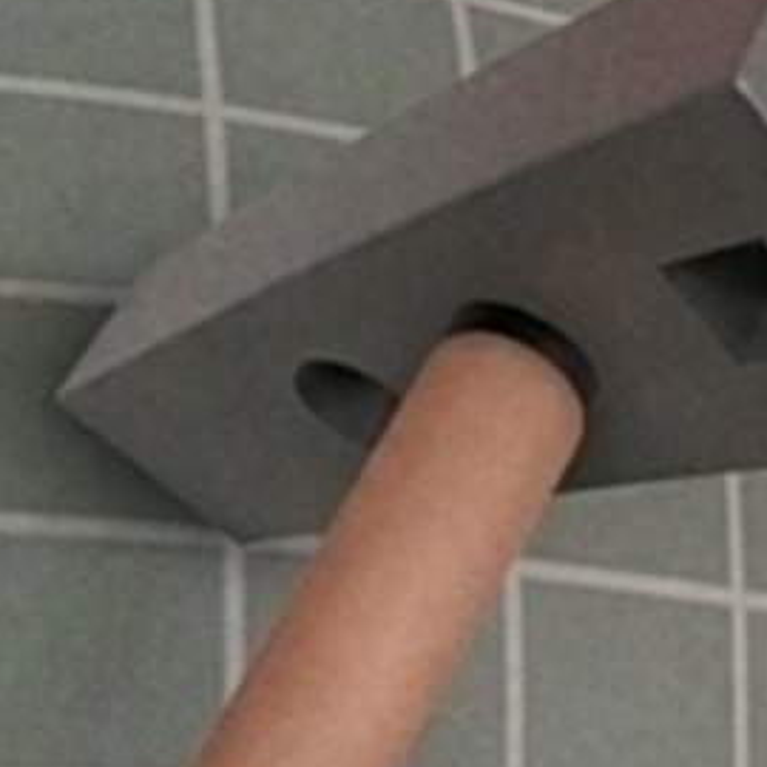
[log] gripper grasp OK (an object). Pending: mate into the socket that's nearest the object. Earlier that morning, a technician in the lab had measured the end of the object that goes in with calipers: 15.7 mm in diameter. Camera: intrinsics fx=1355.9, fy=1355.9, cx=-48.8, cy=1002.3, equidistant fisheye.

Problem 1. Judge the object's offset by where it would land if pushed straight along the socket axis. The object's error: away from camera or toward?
Toward the camera.
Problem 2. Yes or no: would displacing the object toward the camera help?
No
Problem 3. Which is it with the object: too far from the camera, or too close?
Too close to the camera, 1.6 mm.
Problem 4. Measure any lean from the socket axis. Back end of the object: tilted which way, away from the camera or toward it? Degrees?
Away from the camera, 5°
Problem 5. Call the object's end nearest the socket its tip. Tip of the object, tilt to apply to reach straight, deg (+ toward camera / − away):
-5°
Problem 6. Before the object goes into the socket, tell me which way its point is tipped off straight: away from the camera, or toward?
Toward
